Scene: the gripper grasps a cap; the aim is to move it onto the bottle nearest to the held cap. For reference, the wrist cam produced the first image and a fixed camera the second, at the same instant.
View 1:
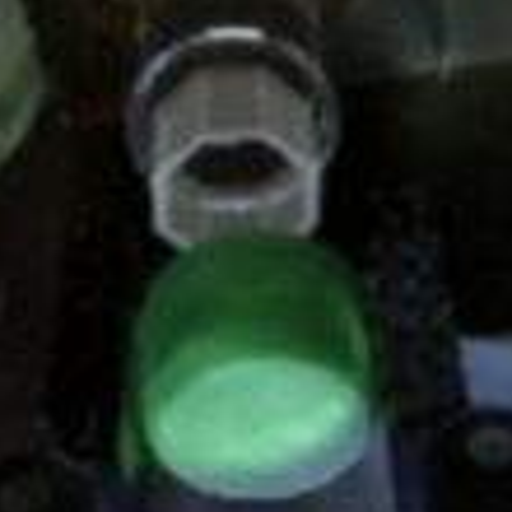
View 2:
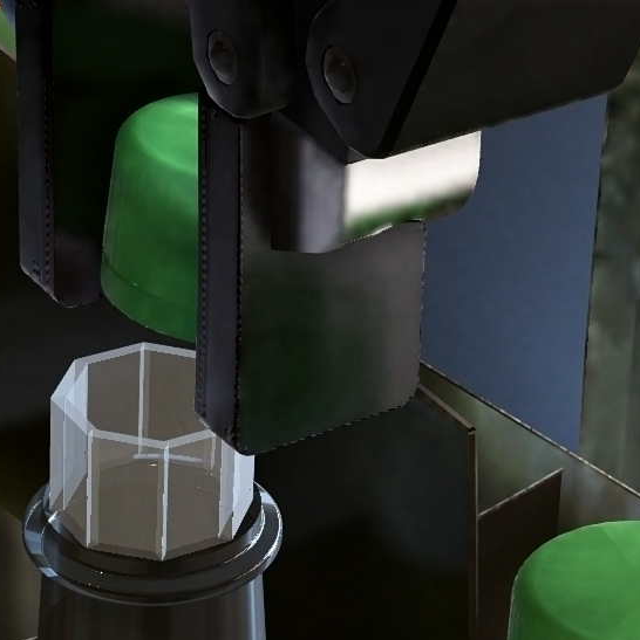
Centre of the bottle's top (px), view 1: [236, 200]
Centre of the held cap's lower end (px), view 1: [255, 310]
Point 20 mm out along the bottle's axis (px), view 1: [241, 316]
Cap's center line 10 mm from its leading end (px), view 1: [260, 378]
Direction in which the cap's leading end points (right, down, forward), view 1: [-0.08, -0.55, 0.83]
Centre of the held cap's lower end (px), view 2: [227, 291]
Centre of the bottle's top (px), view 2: [154, 393]
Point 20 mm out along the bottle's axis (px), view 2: [157, 218]
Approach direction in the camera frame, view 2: [-0.06, 0.85, 0.52]
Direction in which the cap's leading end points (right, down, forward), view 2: [-0.14, 0.88, 0.46]
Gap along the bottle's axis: 8.6 mm
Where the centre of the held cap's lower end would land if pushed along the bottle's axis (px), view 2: [225, 364]
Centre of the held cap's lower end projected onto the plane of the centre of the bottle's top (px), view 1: [252, 261]
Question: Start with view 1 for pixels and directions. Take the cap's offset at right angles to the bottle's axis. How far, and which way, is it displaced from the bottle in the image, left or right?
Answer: 1.6 mm right
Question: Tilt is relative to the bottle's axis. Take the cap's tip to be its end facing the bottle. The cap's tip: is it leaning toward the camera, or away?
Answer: toward
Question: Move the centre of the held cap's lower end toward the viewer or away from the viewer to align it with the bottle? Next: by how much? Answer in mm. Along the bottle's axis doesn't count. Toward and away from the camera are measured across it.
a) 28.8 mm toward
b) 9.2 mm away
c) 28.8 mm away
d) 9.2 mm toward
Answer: d
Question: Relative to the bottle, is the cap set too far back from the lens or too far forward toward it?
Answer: Too far back from the lens, 9.2 mm.
